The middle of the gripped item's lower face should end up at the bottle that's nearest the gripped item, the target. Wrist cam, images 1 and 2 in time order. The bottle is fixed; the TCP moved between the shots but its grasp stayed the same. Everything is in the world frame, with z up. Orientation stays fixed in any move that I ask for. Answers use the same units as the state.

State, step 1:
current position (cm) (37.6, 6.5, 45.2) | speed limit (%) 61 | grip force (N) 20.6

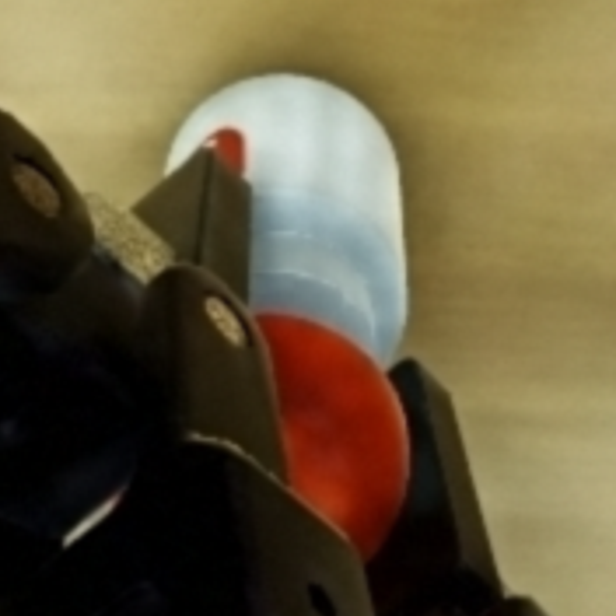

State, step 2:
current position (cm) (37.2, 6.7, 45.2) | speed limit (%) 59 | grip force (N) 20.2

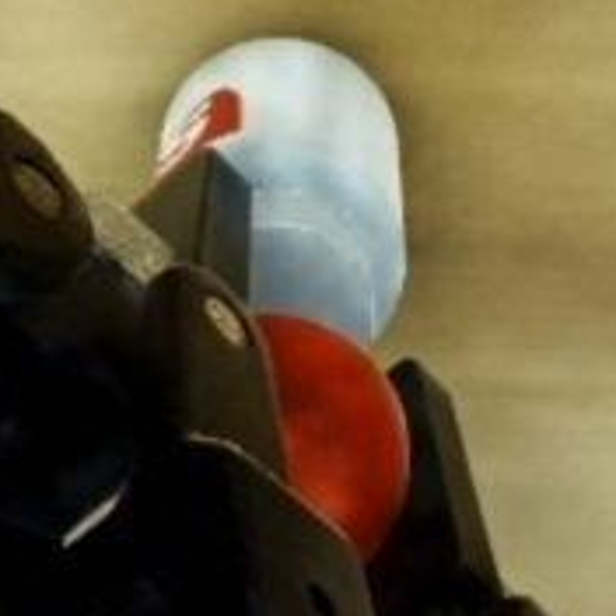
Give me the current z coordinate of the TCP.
45.2

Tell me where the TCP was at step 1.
(37.6, 6.5, 45.2)

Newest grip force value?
20.2 N
